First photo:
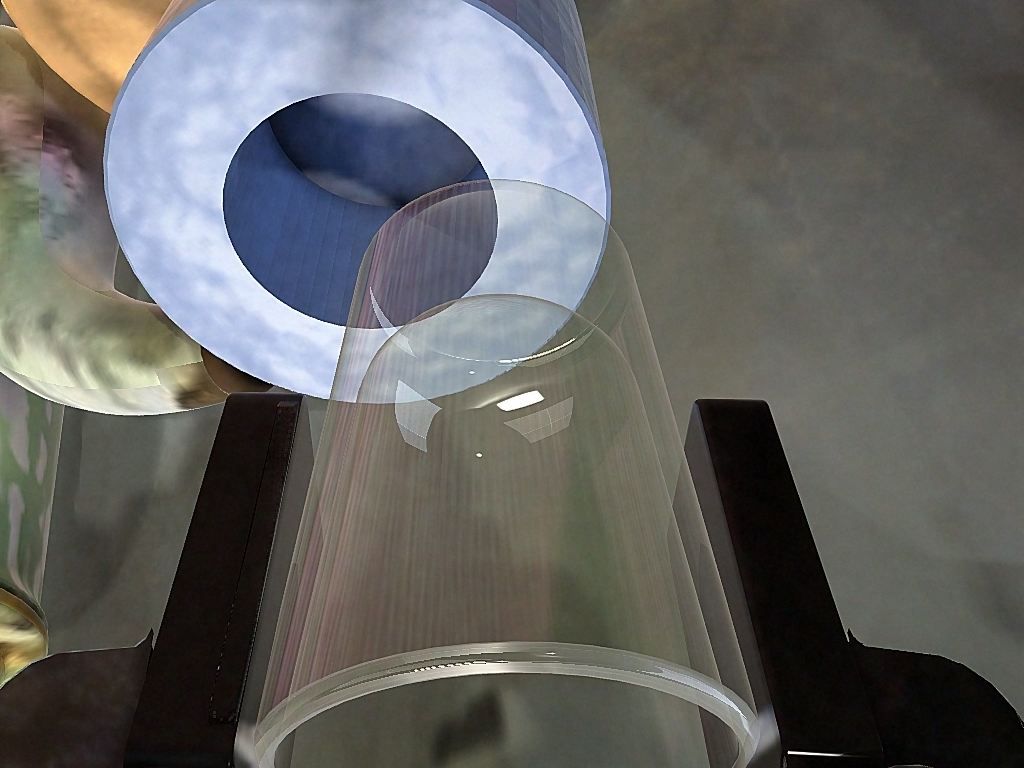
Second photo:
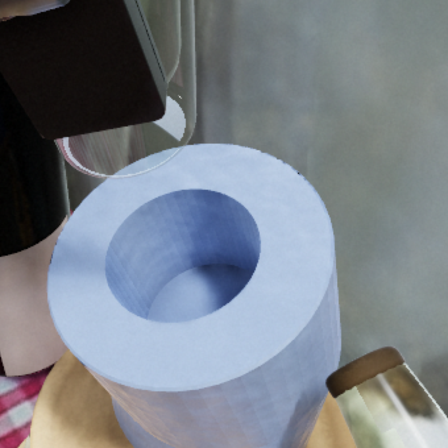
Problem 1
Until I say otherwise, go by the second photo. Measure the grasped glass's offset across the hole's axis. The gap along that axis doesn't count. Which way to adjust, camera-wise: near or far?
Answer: Near.
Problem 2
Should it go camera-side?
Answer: Yes.
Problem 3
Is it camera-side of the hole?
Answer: No.
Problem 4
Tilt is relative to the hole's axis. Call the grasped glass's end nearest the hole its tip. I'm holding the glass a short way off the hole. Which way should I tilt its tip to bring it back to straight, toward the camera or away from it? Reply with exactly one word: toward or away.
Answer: toward
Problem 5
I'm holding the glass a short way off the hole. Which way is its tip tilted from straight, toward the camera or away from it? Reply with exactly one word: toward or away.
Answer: away
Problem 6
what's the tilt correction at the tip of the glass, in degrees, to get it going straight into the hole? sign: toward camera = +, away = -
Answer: +2°
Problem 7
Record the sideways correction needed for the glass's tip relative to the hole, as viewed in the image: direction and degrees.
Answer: Right, 7°
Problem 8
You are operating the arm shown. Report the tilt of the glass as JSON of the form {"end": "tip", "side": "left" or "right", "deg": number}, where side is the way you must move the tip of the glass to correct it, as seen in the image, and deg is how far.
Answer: {"end": "tip", "side": "right", "deg": 7}
